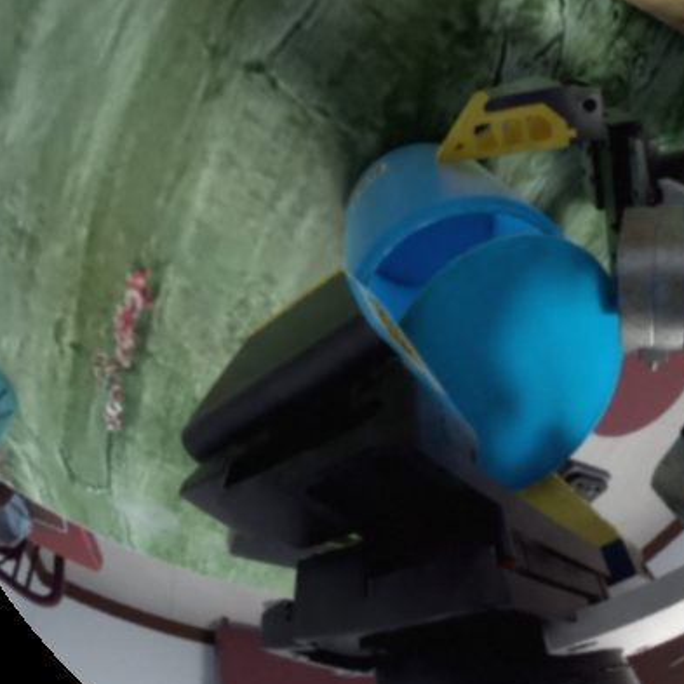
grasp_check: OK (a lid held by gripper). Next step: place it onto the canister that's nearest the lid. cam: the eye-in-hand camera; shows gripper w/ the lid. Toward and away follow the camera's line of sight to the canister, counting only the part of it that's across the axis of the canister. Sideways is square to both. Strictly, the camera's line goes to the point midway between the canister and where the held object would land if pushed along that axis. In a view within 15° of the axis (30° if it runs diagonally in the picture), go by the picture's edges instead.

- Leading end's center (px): (517, 376)
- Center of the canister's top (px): (472, 318)
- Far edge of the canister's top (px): (511, 388)
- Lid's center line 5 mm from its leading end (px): (526, 381)
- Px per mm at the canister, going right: 2.6
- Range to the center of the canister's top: 16.7 cm
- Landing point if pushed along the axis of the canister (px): (493, 332)
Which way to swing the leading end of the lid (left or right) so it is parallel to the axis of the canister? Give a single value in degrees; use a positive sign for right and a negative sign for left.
18.3
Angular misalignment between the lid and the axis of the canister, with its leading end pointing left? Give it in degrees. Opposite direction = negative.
18.3
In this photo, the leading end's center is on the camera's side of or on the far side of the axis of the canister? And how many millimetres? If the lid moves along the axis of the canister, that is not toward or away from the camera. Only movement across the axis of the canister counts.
Far side, 11 mm
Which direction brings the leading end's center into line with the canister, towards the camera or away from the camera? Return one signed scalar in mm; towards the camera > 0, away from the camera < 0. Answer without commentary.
11
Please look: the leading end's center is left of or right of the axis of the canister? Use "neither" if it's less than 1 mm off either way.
Right
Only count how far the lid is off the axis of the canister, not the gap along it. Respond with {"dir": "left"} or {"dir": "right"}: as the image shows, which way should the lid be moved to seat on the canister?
{"dir": "left"}
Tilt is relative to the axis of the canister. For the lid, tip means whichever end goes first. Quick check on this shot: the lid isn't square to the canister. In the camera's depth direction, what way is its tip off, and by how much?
Away from the camera, 6.3°
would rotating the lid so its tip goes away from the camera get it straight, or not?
no
